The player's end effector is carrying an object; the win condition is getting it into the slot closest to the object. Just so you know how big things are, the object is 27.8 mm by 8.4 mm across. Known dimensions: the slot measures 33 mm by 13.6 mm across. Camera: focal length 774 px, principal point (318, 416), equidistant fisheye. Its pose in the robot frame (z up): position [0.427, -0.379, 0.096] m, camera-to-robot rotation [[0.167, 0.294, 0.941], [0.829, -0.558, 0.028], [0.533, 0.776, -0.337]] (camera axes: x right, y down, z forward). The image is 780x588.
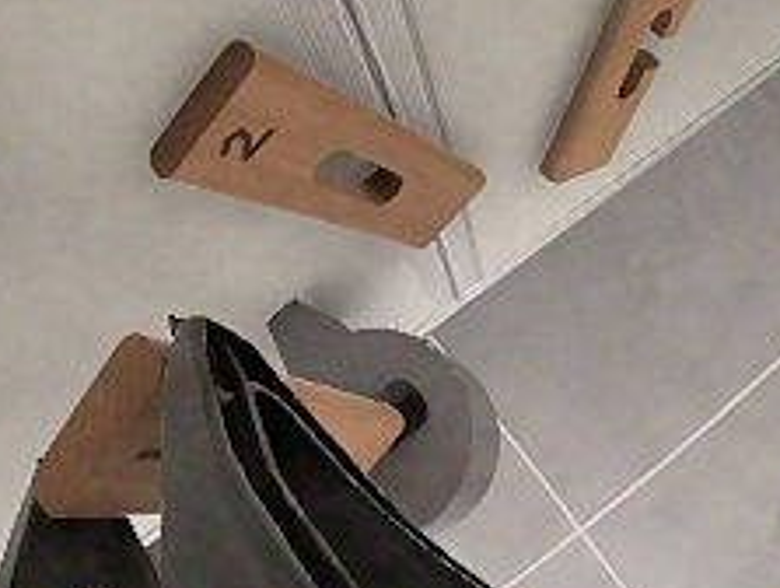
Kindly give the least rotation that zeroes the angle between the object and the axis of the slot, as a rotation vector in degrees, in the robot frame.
[0, -1, 0]

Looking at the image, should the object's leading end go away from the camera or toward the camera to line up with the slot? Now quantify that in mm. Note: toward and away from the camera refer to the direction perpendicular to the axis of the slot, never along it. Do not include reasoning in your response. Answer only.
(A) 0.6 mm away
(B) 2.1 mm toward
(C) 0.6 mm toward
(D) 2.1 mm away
D

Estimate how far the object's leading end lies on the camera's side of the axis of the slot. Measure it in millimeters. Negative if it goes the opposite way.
2.1

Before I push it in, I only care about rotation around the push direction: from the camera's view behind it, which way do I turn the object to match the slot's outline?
Clockwise

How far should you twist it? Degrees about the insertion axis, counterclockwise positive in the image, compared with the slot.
-11

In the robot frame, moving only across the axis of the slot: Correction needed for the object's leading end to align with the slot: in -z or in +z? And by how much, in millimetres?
5.1 mm -z

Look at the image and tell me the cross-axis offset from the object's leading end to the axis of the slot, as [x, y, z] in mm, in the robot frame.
[-0.8, 2.2, -5.1]

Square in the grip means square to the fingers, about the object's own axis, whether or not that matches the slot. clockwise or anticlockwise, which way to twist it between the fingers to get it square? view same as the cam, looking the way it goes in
clockwise

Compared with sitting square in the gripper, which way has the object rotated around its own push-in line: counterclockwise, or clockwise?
It has rotated counterclockwise, by 13 degrees.

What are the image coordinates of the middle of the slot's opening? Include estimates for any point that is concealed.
(368, 435)

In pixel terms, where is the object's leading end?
(359, 455)

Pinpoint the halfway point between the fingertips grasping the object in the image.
(136, 418)

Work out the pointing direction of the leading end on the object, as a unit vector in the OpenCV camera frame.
[0.42, 0.08, 0.90]

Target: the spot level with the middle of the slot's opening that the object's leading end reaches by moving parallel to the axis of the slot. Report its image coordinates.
(372, 457)

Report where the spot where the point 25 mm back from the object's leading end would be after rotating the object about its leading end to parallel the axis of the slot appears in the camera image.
(312, 449)
